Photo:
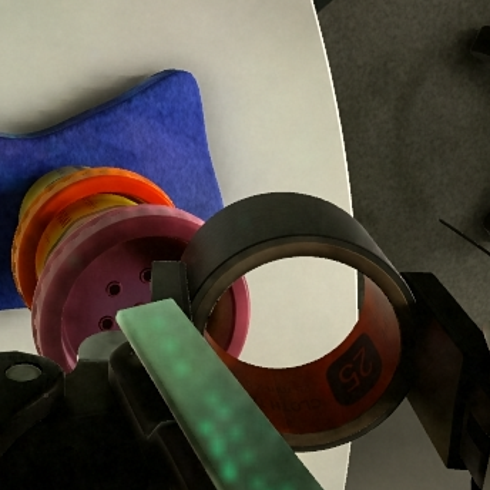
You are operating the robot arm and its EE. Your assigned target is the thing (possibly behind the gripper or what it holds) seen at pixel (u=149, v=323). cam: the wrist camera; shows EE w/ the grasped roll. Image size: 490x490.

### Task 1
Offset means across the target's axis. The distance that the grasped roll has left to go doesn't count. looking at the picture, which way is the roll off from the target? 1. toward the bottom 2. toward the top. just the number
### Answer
2

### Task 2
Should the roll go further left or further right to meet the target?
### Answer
left

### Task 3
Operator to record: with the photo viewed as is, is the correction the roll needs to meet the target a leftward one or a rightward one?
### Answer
Leftward

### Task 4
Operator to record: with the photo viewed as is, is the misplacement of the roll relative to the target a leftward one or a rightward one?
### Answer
Rightward

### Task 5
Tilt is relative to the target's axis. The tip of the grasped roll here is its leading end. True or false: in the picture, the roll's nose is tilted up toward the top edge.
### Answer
True

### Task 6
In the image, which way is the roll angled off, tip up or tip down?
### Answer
Tip up

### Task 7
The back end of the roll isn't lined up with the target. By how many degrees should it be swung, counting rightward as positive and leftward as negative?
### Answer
+15°

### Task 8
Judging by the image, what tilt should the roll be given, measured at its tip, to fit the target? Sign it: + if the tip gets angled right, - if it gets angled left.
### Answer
-15°
